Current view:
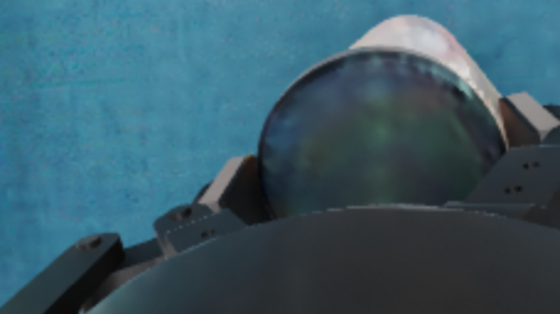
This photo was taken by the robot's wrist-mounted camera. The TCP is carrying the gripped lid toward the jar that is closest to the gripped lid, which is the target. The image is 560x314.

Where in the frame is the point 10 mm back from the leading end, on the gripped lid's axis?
[381, 175]
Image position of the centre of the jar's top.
[401, 148]
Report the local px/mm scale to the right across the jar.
3.2
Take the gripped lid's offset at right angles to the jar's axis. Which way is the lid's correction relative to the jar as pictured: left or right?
Right
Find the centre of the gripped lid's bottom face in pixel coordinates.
[380, 162]
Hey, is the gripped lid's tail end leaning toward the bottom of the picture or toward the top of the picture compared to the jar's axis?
down
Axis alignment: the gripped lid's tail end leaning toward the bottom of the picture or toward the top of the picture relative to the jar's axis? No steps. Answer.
down
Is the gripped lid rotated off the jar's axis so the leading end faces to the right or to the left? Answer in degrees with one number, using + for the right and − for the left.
-1
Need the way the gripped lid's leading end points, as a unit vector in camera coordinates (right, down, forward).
[0.12, -0.19, 0.97]
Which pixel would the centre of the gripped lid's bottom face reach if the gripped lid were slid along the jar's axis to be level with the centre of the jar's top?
[380, 149]
